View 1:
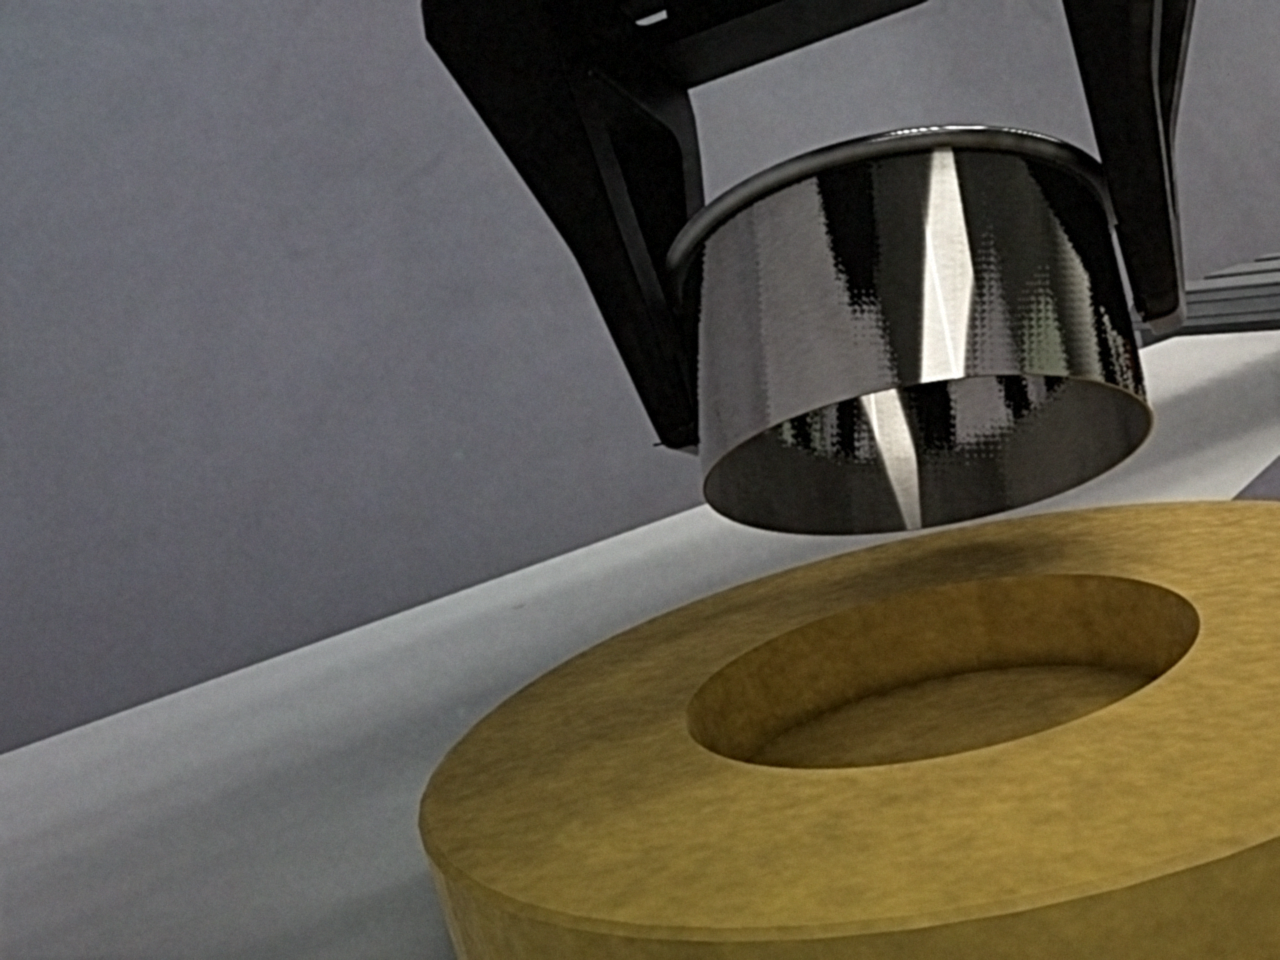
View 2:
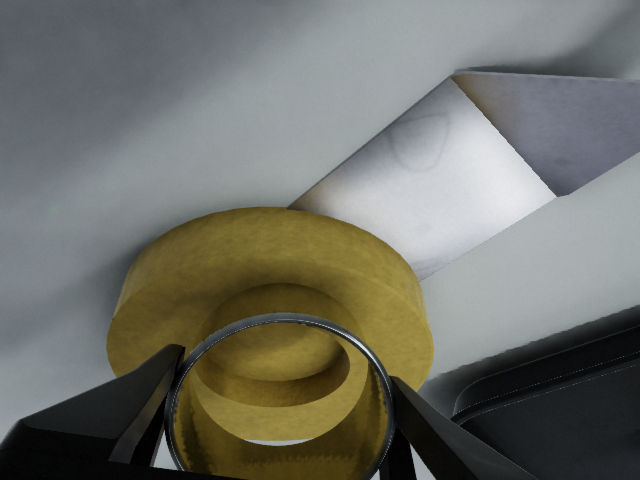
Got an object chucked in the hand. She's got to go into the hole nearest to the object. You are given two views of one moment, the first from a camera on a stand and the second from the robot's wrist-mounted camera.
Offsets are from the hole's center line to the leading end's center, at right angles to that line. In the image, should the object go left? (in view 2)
Yes
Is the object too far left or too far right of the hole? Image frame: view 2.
right
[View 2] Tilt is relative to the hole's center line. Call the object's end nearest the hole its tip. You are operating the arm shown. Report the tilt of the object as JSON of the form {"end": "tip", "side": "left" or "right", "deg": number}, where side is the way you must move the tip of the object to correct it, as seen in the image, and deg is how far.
{"end": "tip", "side": "right", "deg": 2}
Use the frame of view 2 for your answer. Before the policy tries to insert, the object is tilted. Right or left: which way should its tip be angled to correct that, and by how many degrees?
Right, 2 degrees
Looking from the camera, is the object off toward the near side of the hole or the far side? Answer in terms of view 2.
Near side
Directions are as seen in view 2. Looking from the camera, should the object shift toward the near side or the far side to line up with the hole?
Far side
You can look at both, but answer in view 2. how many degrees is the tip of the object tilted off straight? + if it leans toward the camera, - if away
-30°
